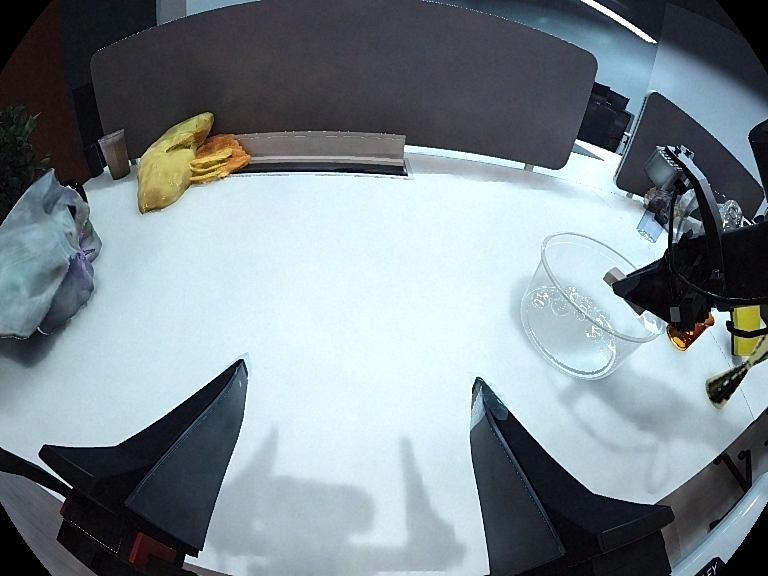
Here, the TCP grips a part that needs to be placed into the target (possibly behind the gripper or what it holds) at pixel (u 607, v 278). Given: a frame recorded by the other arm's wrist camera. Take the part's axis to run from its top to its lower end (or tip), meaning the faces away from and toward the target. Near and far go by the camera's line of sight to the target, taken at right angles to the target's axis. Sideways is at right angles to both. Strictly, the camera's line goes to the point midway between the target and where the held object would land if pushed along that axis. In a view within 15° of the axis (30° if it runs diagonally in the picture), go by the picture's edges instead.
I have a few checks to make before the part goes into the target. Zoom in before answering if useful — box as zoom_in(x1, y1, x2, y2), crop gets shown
zoom_in(480, 180, 730, 430)
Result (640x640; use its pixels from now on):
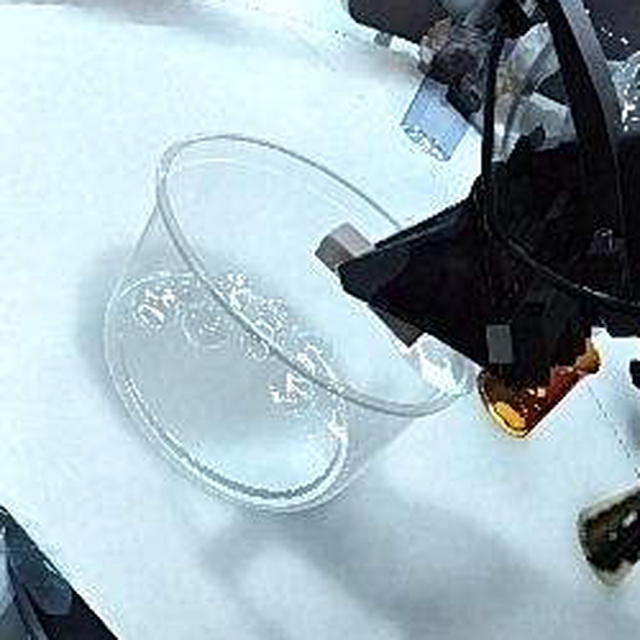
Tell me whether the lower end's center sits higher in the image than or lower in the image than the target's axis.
Lower
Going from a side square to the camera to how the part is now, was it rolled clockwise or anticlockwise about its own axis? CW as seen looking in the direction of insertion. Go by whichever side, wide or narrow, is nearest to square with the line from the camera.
Clockwise
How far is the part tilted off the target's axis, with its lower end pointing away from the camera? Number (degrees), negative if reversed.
+4
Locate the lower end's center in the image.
[371, 292]
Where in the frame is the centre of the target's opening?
[327, 251]
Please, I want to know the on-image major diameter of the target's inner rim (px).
362
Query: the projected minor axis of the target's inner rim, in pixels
167
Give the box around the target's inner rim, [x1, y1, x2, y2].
[167, 137, 464, 402]
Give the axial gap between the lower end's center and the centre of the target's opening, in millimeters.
3.0
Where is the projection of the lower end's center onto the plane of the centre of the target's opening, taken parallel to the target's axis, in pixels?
[366, 297]
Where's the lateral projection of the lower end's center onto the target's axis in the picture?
[331, 245]
